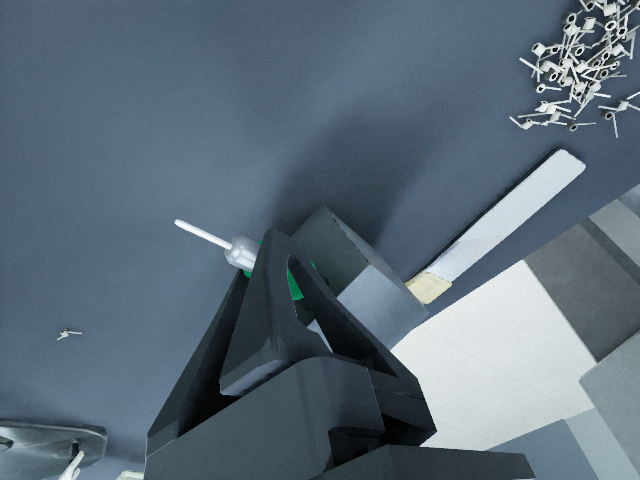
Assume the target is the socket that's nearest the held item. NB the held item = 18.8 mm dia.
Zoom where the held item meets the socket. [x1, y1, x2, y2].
[190, 150, 430, 390]
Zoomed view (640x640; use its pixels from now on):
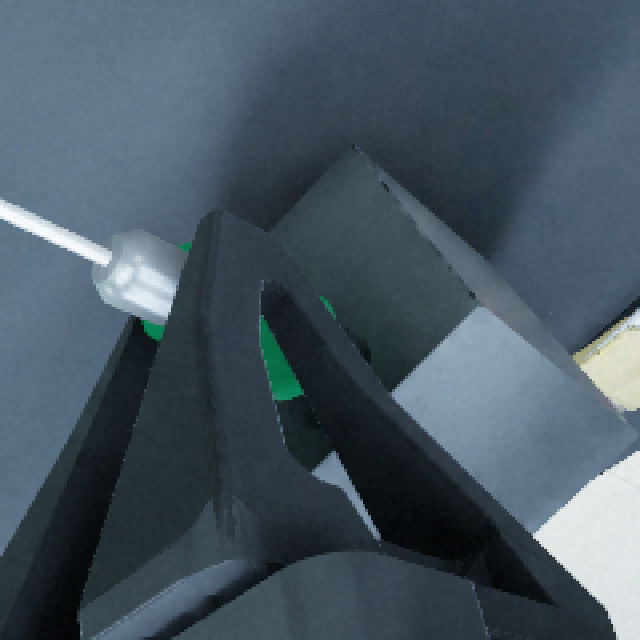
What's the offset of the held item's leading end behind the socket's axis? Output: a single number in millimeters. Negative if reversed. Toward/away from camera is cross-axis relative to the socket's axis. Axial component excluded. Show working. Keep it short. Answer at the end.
Leading end at (302, 349), socket at (327, 378)
Gap along the axis ≈ 9.4 mm
Pushed straight in, it lands at (338, 374)
Its miss has a component of 7.1 px toward the viewer
Scale that way ≈ 3.45 px/mm
Offset = 7.1 / 3.45 = 2.1 mm
Final answer: -2.1
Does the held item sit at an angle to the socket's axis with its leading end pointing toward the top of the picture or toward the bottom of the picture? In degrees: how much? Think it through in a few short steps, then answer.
Leading end at (302, 349)
50 mm back along its center line: (41, 227)
If it were straight, that would be at (61, 188)
The difference has a component of 44.0 px toward the bottom of the picture
At about 7.16 px/mm, that's 44.0 / 7.16 = 6.1 mm
Its tail end leans asin(6.1 / 50) = 7° that way, so its leading end points toward the top of the picture
Final answer: Up, 7°
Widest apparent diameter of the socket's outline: 112 px
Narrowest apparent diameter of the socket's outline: 67 px
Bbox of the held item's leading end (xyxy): [264, 297, 341, 403]
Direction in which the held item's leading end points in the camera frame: [0.71, 0.41, 0.58]
